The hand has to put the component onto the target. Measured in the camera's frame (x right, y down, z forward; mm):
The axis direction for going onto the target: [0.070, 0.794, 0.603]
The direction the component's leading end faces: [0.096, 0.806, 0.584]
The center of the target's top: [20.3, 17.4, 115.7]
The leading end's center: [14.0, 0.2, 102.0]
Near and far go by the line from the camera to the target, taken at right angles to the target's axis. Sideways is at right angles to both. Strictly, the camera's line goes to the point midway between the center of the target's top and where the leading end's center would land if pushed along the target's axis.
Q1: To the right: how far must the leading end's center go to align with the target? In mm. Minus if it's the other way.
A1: 4.6

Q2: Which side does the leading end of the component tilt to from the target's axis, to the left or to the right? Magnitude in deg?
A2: 2° right

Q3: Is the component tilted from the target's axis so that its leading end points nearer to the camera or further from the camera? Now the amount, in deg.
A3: 1° nearer

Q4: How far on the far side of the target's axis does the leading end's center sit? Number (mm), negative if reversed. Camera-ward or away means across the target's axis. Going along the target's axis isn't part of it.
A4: -1.2
